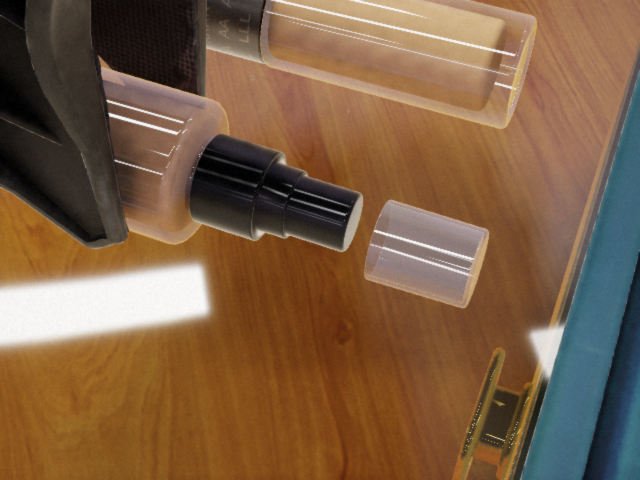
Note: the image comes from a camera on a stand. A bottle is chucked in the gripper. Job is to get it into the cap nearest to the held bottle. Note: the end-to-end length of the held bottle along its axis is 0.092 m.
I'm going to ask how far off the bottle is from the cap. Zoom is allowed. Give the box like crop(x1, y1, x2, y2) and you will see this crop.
crop(60, 20, 420, 380)
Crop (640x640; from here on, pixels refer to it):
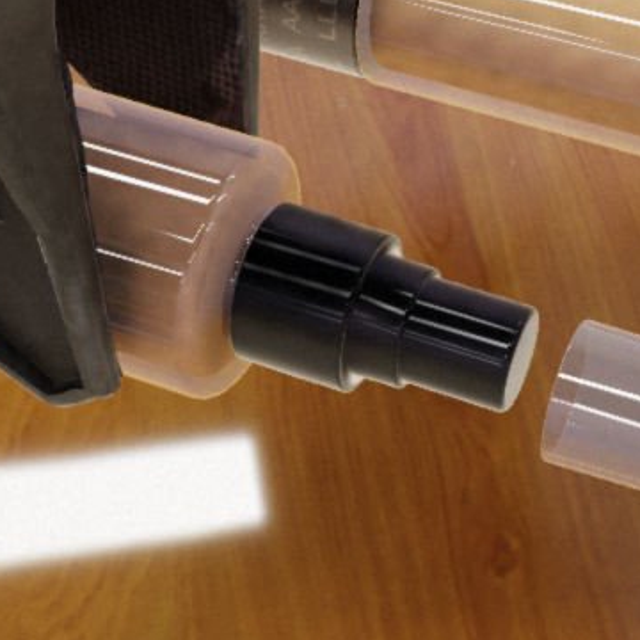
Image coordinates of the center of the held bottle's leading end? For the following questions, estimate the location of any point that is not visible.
(521, 361)
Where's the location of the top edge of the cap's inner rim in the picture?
(585, 325)
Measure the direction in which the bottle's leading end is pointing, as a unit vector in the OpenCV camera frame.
[0.93, 0.30, -0.21]
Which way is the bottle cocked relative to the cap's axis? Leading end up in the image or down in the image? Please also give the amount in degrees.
Down, 1 degree
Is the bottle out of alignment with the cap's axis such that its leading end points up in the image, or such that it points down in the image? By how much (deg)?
Down, 1 degree
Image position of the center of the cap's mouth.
(565, 390)
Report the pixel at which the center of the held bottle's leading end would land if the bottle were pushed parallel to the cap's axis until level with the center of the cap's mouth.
(572, 376)
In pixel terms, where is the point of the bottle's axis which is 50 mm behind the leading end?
(183, 254)
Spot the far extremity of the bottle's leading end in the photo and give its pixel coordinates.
(531, 364)
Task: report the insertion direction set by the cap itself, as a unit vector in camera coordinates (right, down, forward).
[0.93, 0.29, -0.22]
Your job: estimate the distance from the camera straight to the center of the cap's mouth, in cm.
24.3 cm
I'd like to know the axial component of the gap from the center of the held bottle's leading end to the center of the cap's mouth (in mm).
7.2 mm
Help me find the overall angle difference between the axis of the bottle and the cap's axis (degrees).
1 degree
